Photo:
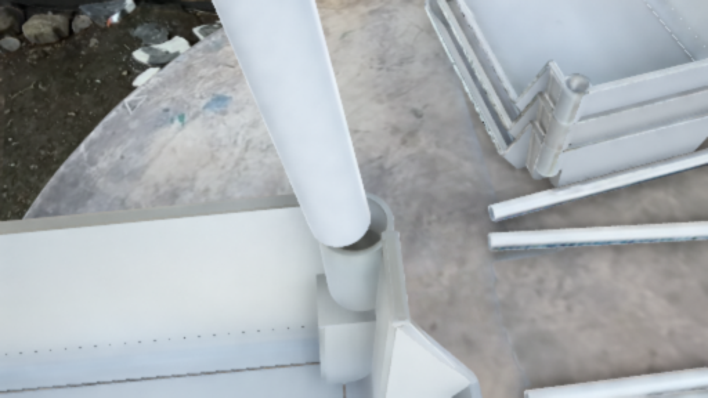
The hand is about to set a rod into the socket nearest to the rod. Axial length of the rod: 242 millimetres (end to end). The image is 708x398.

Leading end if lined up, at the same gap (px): (354, 217)
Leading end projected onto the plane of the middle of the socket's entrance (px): (341, 224)
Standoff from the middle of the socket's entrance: 2.0 mm
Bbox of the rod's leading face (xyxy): [310, 194, 370, 247]
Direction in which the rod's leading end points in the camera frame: [0.15, 0.53, 0.83]
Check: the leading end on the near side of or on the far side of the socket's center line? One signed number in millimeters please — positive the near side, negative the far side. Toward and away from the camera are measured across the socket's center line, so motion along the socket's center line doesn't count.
0.2
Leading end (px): (340, 220)
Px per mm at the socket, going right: 4.3
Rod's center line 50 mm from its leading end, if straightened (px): (317, 60)
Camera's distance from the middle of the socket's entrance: 14.8 cm
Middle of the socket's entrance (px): (354, 222)
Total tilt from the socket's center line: 6 degrees
